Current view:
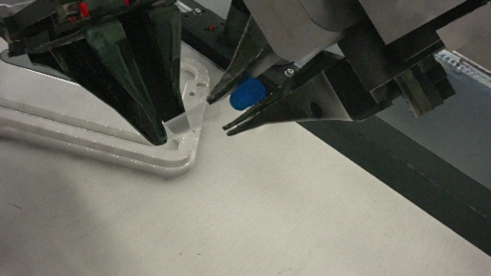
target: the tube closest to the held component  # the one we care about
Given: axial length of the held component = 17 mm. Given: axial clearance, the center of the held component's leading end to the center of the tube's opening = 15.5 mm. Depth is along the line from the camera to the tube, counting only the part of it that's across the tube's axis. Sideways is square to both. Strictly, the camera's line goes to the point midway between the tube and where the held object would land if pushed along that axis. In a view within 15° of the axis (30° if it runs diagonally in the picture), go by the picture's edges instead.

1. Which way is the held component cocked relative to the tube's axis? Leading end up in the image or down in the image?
Down
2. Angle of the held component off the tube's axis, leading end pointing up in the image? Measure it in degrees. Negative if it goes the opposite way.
-7
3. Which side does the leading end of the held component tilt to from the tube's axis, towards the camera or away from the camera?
Towards
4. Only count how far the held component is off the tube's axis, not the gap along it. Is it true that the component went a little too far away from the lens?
Yes
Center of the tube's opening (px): (211, 110)
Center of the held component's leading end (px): (236, 102)
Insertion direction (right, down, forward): [-0.58, 0.21, 0.79]
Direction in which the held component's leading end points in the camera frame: [-0.59, 0.35, 0.73]
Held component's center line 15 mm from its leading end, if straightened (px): (253, 94)
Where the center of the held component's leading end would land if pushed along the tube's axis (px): (220, 109)
